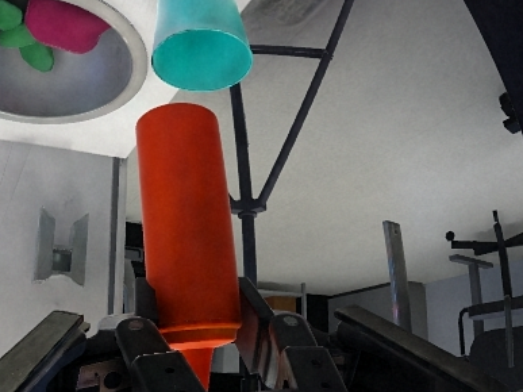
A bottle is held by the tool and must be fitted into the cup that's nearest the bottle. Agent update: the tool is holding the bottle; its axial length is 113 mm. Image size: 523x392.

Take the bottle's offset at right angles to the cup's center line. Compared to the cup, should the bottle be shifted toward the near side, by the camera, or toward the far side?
Toward the far side, 3 mm.
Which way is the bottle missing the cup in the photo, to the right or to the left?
It's missing it to the left.
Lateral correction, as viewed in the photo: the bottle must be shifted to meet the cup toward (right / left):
Right
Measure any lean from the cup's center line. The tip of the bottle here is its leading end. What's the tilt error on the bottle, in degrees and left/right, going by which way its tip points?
4° left
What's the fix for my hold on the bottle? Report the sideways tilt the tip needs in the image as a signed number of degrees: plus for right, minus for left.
4°
